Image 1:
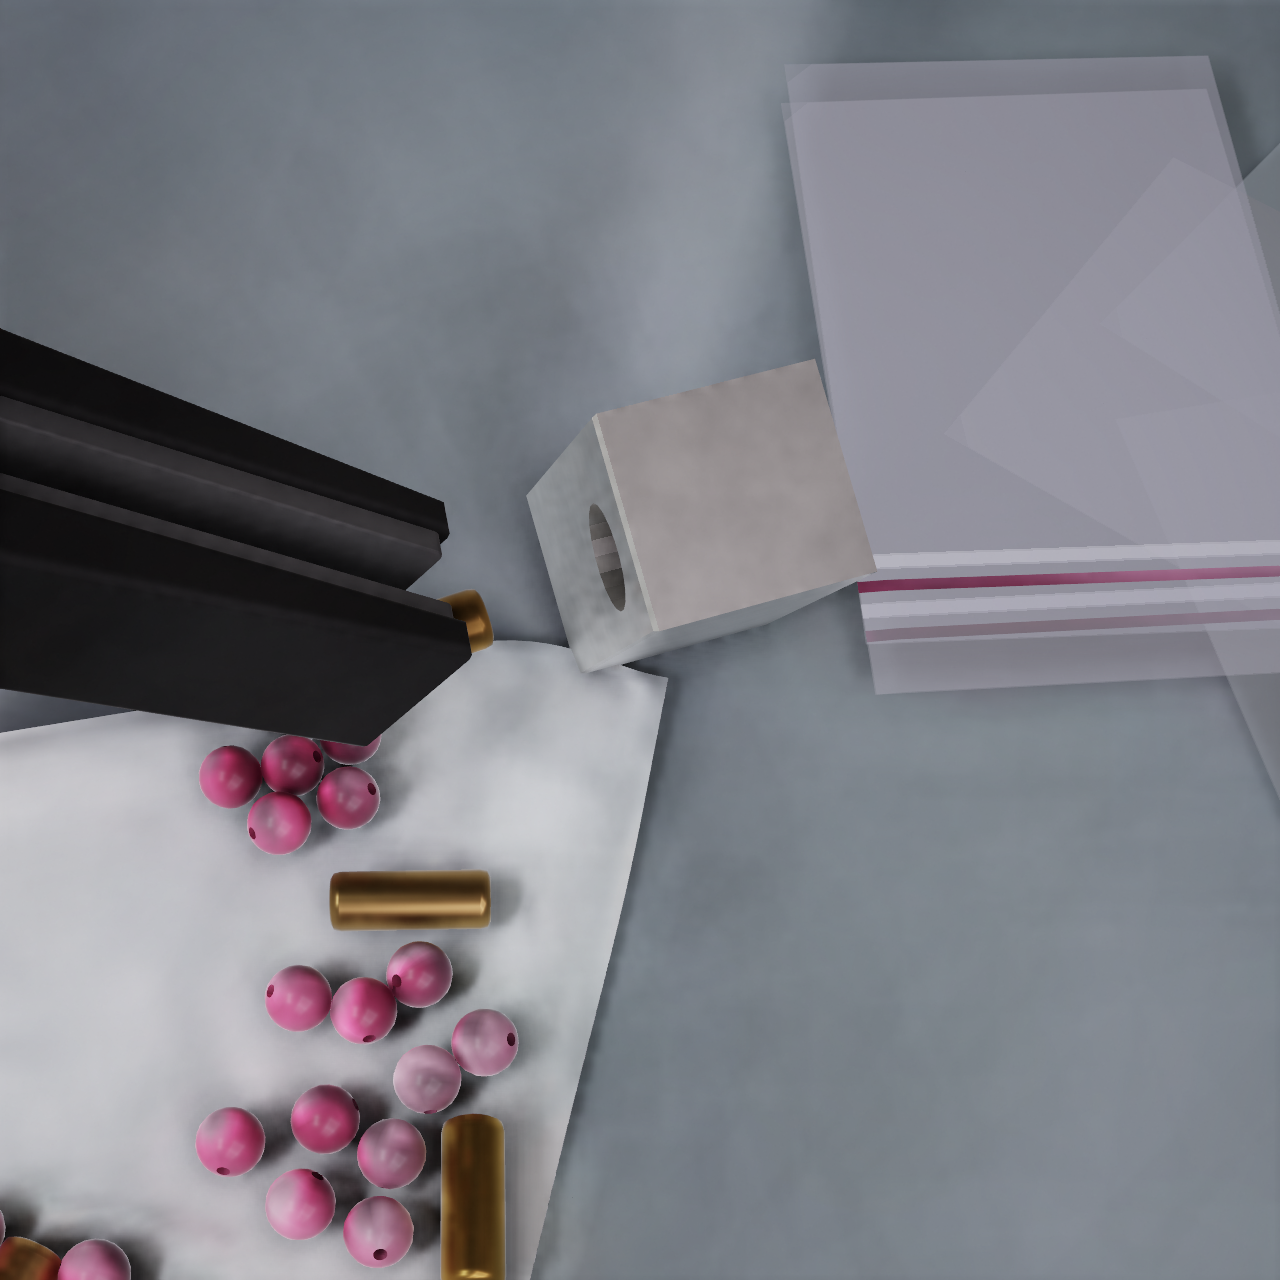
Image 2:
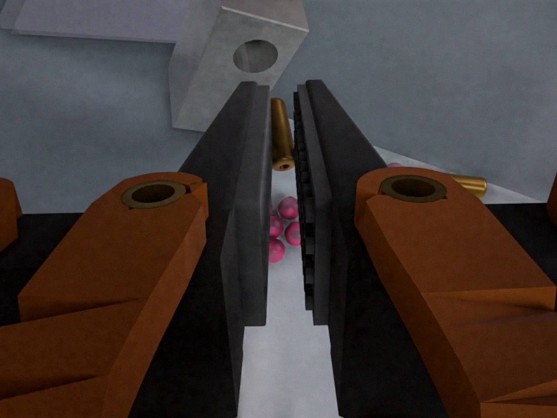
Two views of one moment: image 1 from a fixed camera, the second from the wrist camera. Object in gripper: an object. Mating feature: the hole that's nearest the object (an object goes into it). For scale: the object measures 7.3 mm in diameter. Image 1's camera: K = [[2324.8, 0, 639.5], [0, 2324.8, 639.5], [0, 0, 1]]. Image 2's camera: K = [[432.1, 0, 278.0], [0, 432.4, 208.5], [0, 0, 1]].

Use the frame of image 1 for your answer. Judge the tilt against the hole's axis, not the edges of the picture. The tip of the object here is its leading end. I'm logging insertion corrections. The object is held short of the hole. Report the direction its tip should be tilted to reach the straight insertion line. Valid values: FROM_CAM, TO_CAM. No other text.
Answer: FROM_CAM
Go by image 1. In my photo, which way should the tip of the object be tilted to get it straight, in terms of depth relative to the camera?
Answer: Away from the camera
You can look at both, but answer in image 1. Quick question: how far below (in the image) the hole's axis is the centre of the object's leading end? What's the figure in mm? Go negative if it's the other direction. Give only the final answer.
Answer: 2.9
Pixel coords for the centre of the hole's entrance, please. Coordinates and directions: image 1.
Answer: (607, 557)
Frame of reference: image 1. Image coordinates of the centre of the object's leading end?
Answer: (486, 615)
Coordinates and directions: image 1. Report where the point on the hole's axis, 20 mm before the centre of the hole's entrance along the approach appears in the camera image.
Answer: (443, 600)
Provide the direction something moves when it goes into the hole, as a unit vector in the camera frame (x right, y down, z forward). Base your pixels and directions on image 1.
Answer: [0.94, -0.26, 0.21]
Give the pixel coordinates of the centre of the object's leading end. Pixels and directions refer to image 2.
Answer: (271, 103)
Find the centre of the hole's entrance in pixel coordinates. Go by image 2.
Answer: (255, 57)
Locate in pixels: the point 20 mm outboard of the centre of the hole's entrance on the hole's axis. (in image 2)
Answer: (265, 113)
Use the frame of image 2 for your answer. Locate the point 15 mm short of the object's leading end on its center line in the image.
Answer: (281, 151)
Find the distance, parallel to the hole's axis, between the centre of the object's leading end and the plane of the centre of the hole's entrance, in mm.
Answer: 15.6 mm
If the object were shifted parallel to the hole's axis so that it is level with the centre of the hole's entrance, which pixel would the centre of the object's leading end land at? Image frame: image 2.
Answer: (263, 60)
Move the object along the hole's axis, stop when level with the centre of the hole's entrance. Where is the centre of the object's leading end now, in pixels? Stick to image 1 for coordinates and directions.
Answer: (612, 581)
